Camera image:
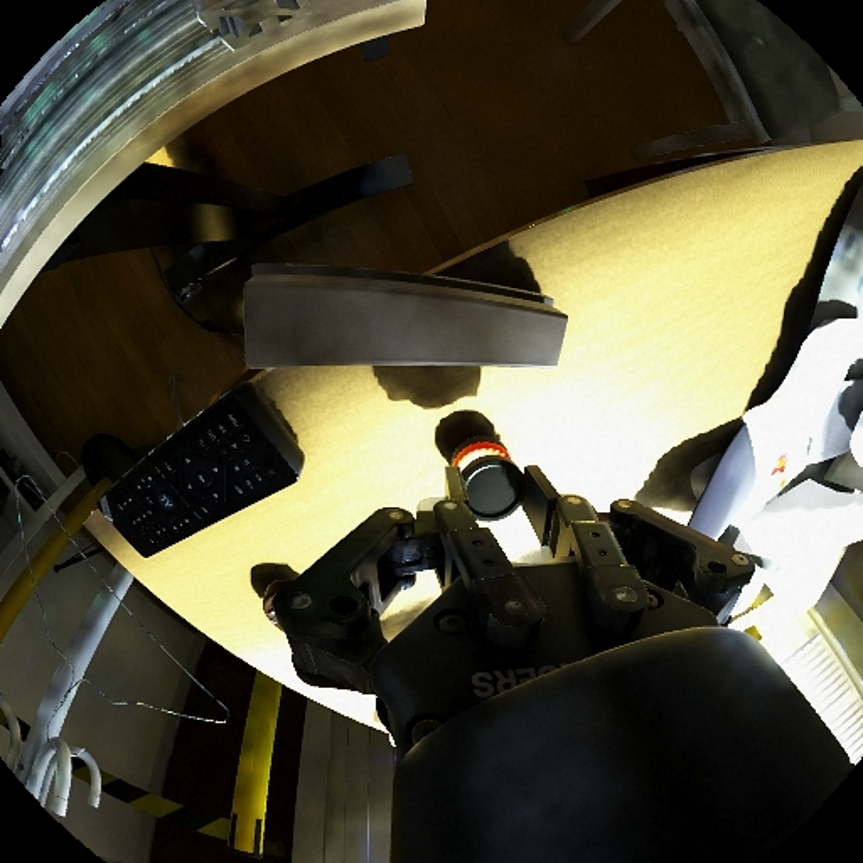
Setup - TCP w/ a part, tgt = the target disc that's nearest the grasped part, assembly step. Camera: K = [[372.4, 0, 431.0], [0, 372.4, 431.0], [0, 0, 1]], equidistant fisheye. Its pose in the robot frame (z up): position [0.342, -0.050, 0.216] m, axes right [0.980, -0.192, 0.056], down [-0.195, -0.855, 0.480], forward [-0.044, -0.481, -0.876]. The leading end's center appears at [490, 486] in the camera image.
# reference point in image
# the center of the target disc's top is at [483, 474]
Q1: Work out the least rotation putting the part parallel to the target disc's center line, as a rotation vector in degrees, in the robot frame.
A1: [11, -1, 0]
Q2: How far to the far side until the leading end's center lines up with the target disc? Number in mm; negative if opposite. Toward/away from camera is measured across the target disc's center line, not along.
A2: 5.8
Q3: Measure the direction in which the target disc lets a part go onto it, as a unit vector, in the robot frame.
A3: [0.00, 0.00, -1.00]
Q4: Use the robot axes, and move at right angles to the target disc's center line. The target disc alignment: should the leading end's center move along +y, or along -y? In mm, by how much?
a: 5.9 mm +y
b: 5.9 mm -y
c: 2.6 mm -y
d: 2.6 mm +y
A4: b
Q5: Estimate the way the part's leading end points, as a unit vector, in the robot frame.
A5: [-0.01, -0.19, -0.98]
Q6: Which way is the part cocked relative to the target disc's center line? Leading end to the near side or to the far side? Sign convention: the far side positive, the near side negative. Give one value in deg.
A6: 10.9
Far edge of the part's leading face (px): [498, 513]
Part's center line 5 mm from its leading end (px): [492, 490]
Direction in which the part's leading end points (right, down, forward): [-0.03, -0.30, 0.95]
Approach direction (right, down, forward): [-0.06, -0.48, 0.88]
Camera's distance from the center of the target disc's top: 19.2 cm
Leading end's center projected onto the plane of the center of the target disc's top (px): [483, 464]
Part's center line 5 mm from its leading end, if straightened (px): [492, 492]
